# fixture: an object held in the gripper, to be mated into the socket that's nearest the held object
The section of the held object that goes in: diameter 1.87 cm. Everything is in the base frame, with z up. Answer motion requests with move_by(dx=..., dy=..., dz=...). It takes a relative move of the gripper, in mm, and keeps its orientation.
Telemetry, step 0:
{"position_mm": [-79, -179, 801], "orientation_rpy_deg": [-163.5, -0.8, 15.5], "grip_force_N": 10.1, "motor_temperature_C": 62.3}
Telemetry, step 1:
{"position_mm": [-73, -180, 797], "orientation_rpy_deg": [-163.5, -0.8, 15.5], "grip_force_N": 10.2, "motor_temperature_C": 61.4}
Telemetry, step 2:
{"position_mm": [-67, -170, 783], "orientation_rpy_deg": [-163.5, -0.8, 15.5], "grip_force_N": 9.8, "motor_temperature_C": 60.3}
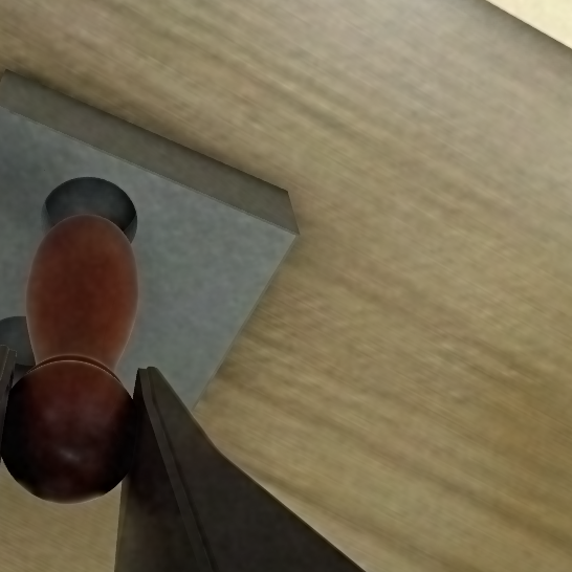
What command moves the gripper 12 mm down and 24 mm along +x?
move_by(dx=24, dy=0, dz=-12)
